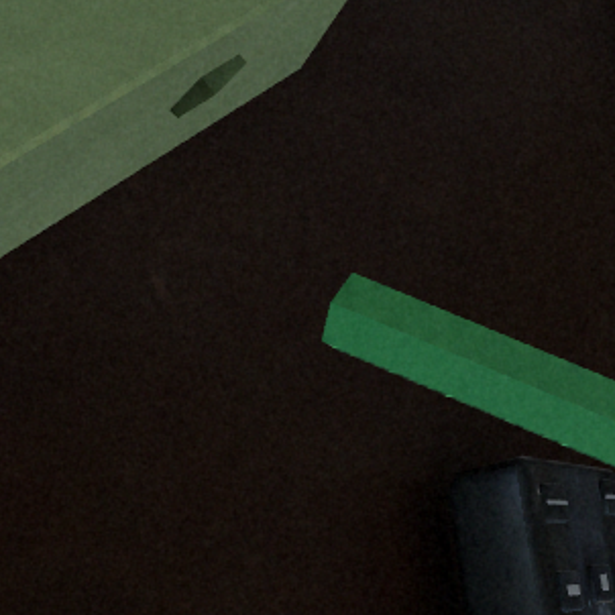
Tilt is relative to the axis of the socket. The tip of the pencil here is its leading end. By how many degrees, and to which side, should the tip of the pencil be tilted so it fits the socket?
26° to the right
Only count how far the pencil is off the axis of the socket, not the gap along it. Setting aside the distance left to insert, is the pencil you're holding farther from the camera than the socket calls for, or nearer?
Farther
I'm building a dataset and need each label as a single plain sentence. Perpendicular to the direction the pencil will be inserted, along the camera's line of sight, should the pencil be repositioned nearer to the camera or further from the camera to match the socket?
It should be repositioned nearer to the camera.
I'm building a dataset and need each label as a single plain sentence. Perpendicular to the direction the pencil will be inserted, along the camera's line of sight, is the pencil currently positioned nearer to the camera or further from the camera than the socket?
It is positioned further from the camera.
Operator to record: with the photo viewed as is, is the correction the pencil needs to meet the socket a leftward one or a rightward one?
Rightward
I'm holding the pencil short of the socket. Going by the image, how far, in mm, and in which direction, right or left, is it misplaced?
3.7 mm, left
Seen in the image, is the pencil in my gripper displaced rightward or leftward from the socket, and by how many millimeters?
Leftward, 3.7 mm
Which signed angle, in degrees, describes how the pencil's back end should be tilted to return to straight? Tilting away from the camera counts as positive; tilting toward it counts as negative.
+17°
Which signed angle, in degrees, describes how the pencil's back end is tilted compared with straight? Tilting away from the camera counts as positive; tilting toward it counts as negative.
-17°
